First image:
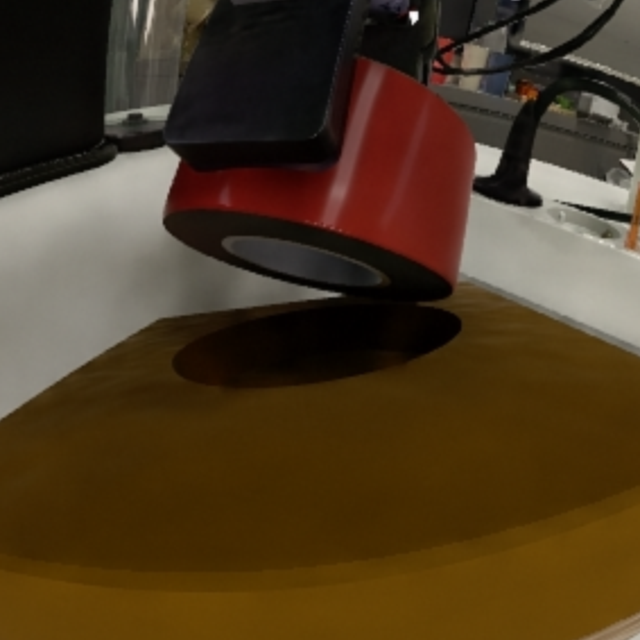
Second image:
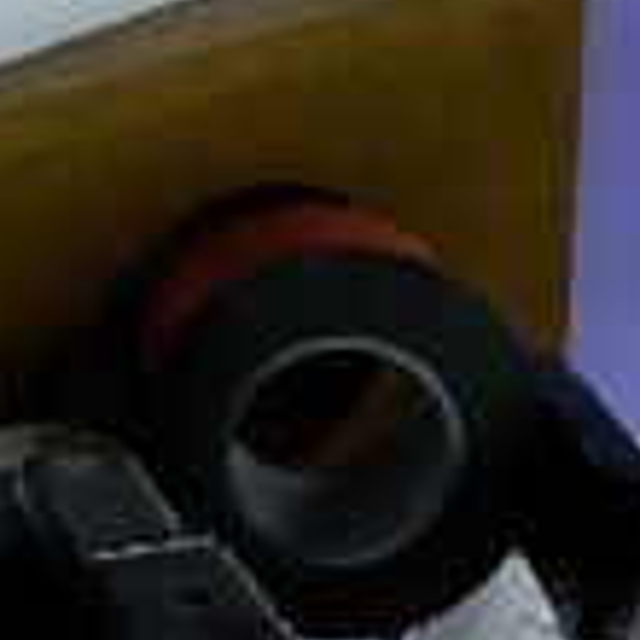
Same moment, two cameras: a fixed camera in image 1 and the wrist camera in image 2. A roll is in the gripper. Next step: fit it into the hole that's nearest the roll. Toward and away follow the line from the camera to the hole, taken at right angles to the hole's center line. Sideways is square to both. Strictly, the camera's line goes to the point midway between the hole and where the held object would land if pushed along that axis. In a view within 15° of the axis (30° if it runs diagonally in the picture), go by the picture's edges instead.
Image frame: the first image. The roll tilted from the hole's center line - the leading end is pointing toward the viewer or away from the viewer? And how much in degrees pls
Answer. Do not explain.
Toward, 16°
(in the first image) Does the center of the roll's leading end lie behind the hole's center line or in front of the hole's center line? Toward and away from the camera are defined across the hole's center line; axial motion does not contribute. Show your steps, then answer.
The first image: leading end at [305, 265], hole at [315, 334]
The second image: leading end at [307, 383], hole at [248, 344]
Let g be the gap along the axis, d the offset away from the first image's camera, and s the offset to the right in the first image
s ≈ -0.2 mm
In the first image it looks 11.8 mm out along the axis: 0.97 g + 0.23 d = 11.8
In the second image it looks 2.9 mm across the axis (right is positive): -0.92 d + 0.38 s = 2.9
Solving: g = 12.9 mm, d = -3.2 mm
Final answer: In front
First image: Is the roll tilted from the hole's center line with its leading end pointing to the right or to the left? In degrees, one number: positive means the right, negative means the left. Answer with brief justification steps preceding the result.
Leading end at [305, 265]
10 mm back along its center line: [319, 211]
If it were straight, that would be at [299, 207]
The difference has a component of 19.8 px to the right
At about 5.71 px/mm, that's 19.8 / 5.71 = 3.5 mm
Its tail end leans asin(3.5 / 10) = 20° that way, so its leading end points to the left
Final answer: -20
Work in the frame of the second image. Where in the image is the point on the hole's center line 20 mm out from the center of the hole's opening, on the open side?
[311, 419]
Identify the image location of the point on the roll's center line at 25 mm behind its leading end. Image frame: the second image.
[339, 449]
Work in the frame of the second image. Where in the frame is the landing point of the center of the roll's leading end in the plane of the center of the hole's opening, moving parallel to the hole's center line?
[267, 337]
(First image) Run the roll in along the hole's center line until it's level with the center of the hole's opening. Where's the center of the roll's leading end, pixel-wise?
[314, 338]
